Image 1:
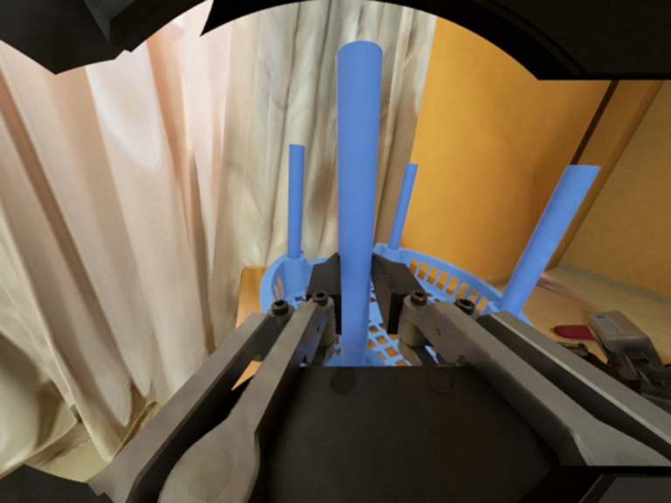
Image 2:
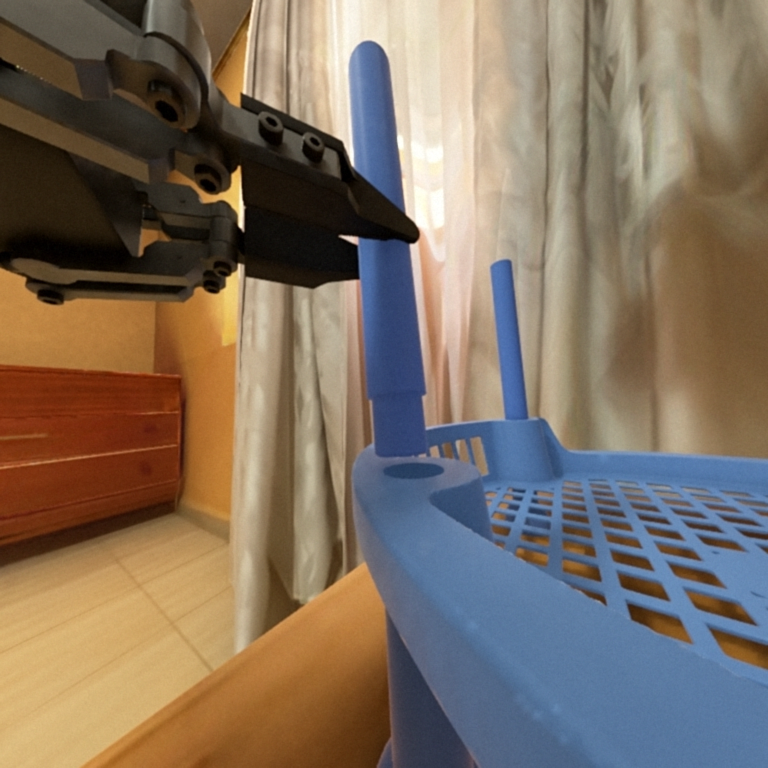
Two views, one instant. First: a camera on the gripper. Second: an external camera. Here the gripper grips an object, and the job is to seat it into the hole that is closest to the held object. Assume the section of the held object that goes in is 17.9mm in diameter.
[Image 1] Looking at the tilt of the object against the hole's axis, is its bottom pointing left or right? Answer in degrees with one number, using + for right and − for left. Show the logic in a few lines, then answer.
Bottom at [353, 361]
50 mm back along its center line: [354, 305]
If it were straight, that would be at [363, 307]
The difference has a component of 9.3 px left
At about 1.5 px/mm, that's 9.3 / 1.5 = 6.2 mm
Its top leans asin(6.2 / 50) = 7° that way, so its bottom points right
Final answer: +7

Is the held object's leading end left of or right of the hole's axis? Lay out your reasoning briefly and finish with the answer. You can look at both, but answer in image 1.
Bottom at [353, 361], hole at [361, 365]
Gap along the axis ≈ 3.4 mm
Pushed straight in, it lands at [352, 364]
Its miss has a component of 9.5 px left
Scale that way ≈ 1.33 px/mm
Offset = 9.5 / 1.33 = 7.1 mm
Final answer: Left

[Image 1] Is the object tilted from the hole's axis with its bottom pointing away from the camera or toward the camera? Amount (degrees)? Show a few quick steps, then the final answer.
Bottom at [353, 361]
50 mm back along its center line: [354, 305]
If it were straight, that would be at [363, 307]
The difference has a component of 0.5 px away from the camera
At about 0.9 px/mm, that's 0.5 / 0.9 = 0.6 mm
Its top leans asin(0.6 / 50) = 1° that way, so its bottom points toward the camera
Final answer: Toward, 1 deg

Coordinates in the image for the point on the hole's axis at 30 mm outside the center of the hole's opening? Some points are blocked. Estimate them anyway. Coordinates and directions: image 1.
[368, 335]

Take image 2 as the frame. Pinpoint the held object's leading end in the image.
[401, 455]

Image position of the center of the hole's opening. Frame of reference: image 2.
[413, 469]

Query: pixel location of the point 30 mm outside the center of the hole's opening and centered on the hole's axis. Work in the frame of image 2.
[407, 374]

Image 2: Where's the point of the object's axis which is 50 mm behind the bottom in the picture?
[390, 319]

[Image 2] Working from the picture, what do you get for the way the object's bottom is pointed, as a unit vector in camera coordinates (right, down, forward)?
[0.07, 0.97, -0.22]

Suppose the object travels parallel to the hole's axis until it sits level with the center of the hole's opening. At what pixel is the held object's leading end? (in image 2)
[402, 465]

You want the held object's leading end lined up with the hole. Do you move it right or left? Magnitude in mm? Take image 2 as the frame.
Right, 3.5 mm
